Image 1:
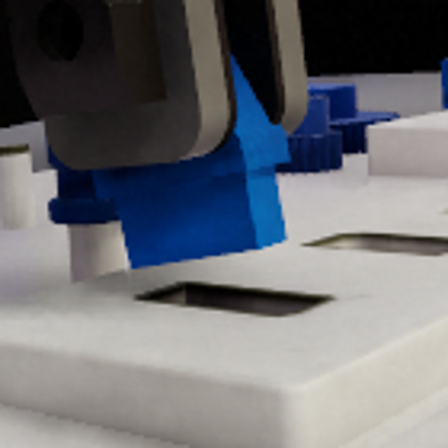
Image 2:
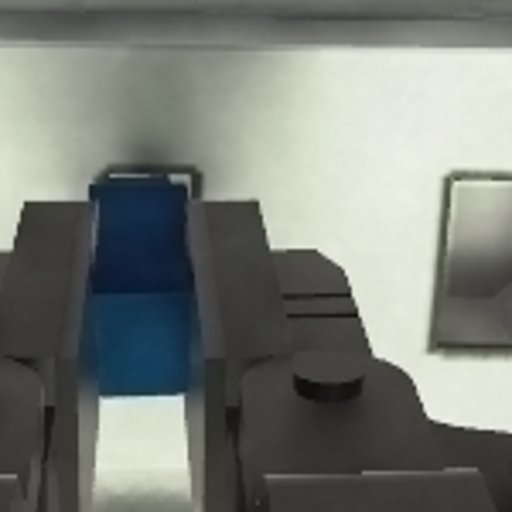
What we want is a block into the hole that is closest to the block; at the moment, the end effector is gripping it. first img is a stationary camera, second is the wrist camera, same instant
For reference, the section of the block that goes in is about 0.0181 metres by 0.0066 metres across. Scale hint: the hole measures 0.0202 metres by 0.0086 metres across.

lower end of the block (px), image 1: [207, 255]
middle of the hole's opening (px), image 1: [231, 297]
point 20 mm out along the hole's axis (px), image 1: [221, 122]
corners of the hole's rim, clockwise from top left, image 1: [139, 297], [185, 283], [327, 298], [284, 314]
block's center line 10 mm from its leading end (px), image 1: [190, 169]
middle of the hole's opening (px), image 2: [147, 262]
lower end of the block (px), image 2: [144, 259]
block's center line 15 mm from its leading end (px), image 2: [146, 305]
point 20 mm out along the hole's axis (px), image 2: [150, 357]
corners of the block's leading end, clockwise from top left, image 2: [105, 177], [169, 172], [182, 339], [120, 344]
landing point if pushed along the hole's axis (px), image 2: [144, 239]
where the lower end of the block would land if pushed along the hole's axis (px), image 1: [210, 296]
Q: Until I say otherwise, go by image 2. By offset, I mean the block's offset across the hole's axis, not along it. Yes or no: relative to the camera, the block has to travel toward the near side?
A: No
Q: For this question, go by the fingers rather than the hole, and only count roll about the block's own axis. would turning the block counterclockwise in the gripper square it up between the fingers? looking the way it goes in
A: no
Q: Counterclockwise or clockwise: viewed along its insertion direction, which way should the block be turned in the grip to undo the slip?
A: It should be turned clockwise in the grip.
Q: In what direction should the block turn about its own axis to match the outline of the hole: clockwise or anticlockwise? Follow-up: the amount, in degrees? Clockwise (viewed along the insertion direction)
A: clockwise, 6 degrees
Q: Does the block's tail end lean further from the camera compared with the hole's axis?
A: no
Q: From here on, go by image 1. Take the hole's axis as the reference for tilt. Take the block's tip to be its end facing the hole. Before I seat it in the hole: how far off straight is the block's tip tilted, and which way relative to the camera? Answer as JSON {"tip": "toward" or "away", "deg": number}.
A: {"tip": "toward", "deg": 6}
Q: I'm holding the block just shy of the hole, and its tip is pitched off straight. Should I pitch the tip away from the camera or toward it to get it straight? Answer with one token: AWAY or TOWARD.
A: AWAY
